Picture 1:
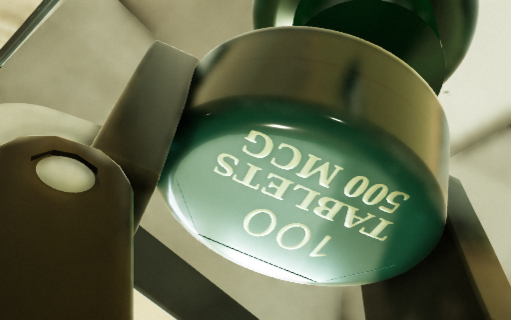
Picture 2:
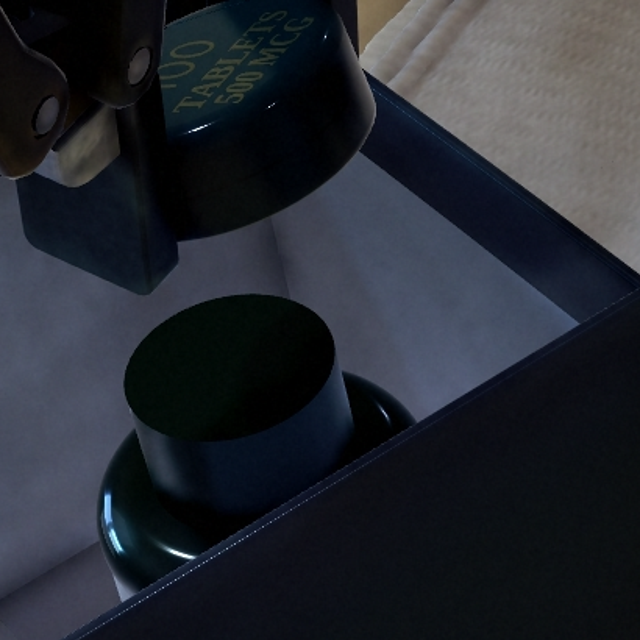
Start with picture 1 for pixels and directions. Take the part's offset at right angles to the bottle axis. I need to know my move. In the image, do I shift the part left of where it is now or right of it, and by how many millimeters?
Right of it, 8.0 mm

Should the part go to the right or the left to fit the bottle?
It should go to the right.

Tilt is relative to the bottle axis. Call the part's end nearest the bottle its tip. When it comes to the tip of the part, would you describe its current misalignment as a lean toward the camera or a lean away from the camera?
Toward

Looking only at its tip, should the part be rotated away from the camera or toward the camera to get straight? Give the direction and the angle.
Away from the camera, 13°

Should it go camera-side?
No.

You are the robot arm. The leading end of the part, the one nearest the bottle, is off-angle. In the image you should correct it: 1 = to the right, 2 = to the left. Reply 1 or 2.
2

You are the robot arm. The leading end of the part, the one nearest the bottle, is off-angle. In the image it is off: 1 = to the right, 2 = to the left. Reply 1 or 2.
1

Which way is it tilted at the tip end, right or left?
right
